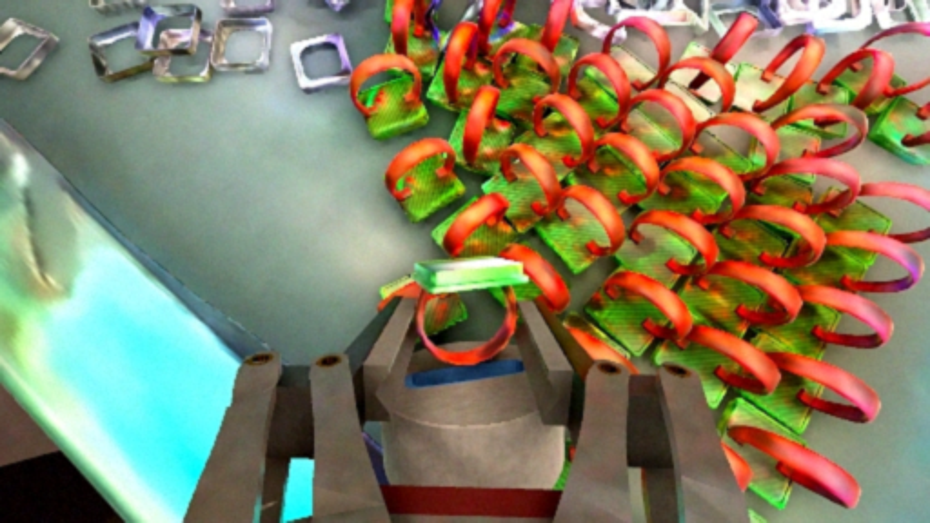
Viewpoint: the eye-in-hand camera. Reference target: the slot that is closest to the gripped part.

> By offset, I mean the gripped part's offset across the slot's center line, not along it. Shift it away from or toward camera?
Toward
